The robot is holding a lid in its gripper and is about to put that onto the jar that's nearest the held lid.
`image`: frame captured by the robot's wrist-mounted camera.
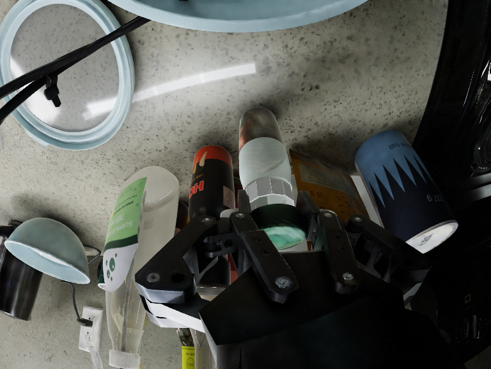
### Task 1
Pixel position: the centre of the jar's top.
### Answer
(270, 208)
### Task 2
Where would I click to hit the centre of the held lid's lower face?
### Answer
(274, 218)
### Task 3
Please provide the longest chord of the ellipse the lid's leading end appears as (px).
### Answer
57
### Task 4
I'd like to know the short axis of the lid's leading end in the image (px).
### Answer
28
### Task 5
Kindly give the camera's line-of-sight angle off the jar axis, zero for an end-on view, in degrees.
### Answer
57
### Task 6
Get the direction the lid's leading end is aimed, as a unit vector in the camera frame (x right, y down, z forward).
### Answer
[-0.03, -0.78, 0.62]
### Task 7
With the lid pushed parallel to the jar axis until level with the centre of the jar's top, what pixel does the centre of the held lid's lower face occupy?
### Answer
(273, 213)
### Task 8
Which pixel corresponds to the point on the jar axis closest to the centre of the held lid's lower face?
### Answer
(270, 214)
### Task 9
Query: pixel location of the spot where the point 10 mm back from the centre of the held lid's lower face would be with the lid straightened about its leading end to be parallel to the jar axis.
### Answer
(275, 231)
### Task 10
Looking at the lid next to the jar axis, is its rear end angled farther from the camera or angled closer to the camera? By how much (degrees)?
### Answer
1° farther
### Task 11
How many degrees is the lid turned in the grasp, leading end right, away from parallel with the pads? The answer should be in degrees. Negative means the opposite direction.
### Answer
0
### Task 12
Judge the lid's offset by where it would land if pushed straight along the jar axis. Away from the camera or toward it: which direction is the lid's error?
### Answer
Away from the camera.
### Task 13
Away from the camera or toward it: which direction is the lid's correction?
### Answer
Toward the camera.
